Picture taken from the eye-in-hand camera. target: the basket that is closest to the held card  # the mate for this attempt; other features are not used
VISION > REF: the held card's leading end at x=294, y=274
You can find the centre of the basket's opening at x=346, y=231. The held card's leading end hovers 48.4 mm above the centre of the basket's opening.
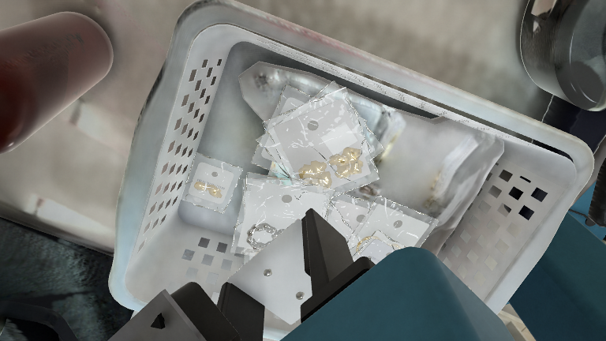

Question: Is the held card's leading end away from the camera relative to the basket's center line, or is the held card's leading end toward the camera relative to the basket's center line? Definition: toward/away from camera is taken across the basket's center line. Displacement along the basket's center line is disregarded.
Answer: Toward

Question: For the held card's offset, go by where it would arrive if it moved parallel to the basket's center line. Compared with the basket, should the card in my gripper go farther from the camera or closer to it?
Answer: It should go farther from the camera.

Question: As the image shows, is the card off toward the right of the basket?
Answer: No

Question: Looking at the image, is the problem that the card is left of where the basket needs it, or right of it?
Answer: It's left of it.

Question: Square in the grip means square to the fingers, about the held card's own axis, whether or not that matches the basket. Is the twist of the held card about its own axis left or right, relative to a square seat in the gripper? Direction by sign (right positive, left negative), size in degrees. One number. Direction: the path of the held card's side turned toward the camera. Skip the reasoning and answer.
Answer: 0

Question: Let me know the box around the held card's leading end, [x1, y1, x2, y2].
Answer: [226, 218, 360, 324]

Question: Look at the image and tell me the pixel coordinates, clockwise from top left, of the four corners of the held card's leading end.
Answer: x=226, y=279, x=298, y=218, x=360, y=270, x=290, y=324

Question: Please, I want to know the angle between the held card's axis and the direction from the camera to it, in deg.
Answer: 40°

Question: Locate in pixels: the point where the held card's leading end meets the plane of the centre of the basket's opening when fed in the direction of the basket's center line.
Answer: x=289, y=220

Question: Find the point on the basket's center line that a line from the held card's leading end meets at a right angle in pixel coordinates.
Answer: x=362, y=286
